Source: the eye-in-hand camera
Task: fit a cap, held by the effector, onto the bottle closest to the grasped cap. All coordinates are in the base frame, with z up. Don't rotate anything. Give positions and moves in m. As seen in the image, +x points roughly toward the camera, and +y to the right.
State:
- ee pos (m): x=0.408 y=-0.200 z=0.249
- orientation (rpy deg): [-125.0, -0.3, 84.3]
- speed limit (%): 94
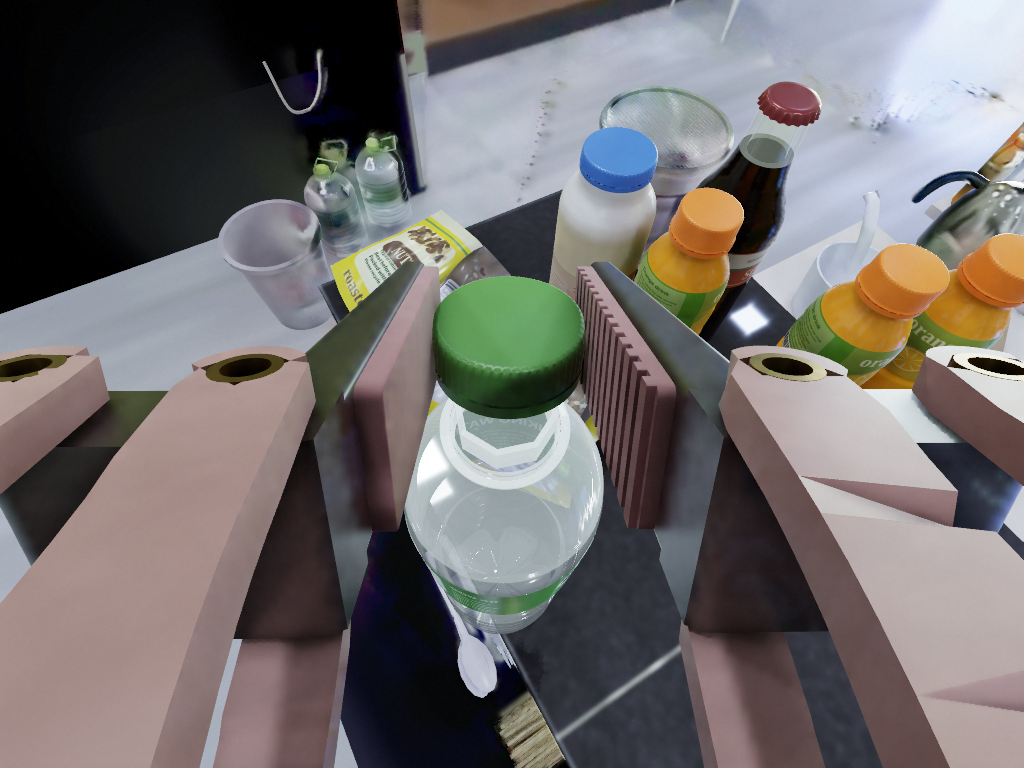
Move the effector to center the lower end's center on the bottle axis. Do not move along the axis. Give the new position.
x=0.410 y=-0.200 z=0.249
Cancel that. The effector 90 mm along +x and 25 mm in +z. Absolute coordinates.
x=0.498 y=-0.200 z=0.274
